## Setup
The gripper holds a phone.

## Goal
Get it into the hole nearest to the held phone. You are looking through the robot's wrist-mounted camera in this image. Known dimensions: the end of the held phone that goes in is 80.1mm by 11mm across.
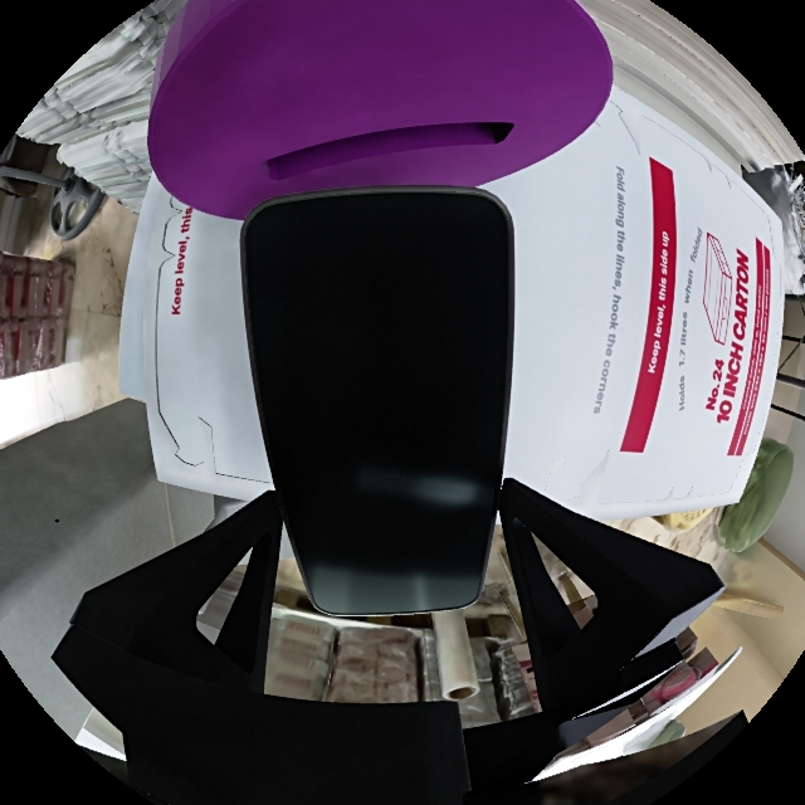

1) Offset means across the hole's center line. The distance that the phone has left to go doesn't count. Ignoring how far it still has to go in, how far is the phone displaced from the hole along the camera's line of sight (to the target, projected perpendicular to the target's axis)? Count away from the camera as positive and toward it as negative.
-11.4 mm

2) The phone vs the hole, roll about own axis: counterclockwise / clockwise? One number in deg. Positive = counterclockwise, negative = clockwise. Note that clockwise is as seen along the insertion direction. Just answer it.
1

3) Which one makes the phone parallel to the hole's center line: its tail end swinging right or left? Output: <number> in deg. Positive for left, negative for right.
-11

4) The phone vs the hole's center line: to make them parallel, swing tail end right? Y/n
yes

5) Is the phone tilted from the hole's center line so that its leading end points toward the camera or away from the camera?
toward

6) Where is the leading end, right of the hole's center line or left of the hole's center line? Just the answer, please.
left

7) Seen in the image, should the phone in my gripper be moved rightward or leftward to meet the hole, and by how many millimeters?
Rightward, 8.3 mm
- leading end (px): (374, 188)
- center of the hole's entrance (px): (390, 142)
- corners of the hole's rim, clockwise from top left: (257, 163), (517, 122), (501, 144), (272, 182)
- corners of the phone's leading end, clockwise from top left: (256, 197), (493, 186), (483, 196), (268, 205)
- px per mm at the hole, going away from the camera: 1.4
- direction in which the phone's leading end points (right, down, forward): [-0.03, -0.94, -0.33]
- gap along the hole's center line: 2.16 cm
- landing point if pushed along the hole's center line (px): (360, 131)
